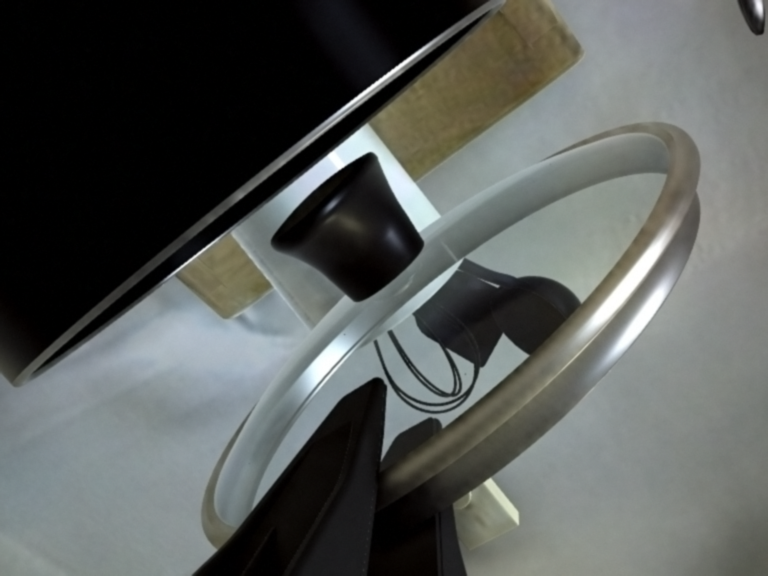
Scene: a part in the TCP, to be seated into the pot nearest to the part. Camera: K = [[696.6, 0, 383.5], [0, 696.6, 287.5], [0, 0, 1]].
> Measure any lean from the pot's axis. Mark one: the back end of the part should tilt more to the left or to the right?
left
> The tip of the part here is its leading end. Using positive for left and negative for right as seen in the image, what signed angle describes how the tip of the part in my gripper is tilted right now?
2°
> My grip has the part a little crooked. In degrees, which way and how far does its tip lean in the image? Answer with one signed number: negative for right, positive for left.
2°
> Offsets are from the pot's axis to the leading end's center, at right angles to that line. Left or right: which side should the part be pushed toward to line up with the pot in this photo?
left
